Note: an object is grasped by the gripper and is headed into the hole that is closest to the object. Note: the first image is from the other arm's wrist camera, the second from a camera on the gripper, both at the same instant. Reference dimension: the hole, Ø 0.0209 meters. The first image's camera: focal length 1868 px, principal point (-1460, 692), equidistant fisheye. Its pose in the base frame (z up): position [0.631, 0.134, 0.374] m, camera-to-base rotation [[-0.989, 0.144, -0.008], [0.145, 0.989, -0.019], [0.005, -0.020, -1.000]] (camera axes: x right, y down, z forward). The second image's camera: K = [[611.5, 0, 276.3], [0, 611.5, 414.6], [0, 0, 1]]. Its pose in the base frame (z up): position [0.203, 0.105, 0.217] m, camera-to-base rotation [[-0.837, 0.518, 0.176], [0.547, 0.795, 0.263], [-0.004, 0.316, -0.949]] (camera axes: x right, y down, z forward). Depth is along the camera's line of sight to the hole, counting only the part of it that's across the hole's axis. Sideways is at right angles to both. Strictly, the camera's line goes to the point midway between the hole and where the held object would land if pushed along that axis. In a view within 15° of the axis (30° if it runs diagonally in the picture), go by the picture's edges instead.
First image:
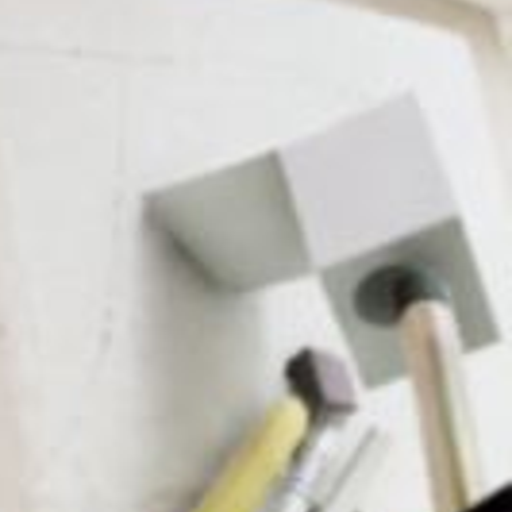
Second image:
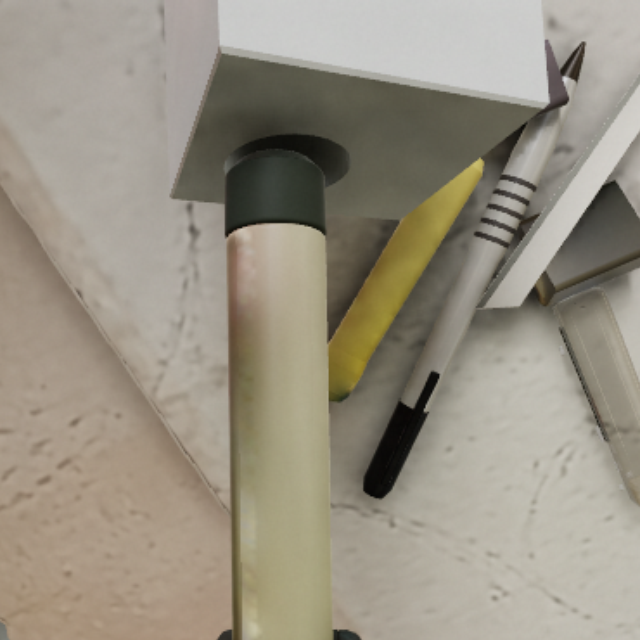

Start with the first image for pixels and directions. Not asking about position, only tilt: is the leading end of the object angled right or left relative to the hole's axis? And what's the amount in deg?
4 degrees right
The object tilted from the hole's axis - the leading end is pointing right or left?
Right
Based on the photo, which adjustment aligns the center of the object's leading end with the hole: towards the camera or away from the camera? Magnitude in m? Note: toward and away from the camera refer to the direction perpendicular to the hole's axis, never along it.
0.0055 m away
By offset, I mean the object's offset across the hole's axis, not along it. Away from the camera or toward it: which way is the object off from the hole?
toward
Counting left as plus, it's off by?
-7.9 mm
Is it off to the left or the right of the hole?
right
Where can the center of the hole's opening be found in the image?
(390, 296)
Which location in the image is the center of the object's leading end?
(417, 284)
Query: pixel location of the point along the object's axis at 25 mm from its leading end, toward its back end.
(436, 369)
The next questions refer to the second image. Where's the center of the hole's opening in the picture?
(287, 168)
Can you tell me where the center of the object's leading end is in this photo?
(274, 165)
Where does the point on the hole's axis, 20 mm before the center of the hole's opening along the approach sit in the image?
(292, 286)
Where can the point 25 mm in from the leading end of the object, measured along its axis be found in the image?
(277, 331)
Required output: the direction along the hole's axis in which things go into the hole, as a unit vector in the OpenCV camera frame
[-0.04, -1.00, 0.08]
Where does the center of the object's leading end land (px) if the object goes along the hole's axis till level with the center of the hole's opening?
(273, 138)
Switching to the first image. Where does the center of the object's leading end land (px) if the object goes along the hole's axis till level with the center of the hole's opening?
(413, 271)
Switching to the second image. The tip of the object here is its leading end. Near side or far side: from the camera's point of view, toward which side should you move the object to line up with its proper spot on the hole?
Far side
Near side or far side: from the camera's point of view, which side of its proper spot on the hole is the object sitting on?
Near side
